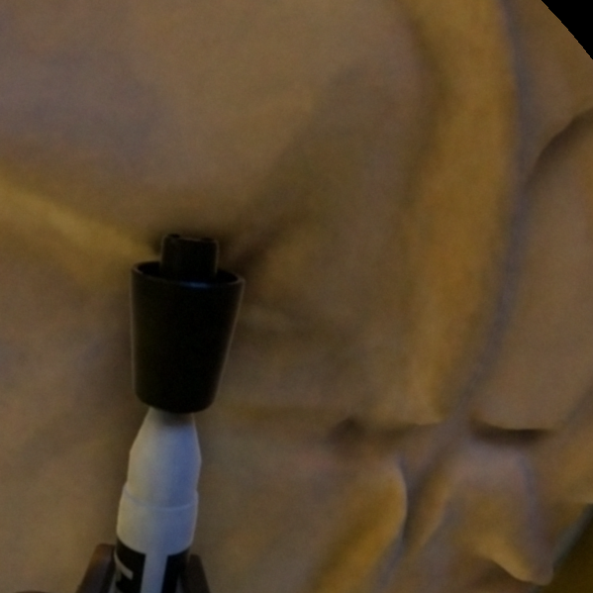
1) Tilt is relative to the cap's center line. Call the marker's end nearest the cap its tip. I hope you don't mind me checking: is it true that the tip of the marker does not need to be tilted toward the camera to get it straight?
No
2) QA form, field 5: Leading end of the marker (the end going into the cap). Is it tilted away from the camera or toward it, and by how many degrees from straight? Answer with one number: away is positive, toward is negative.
15°
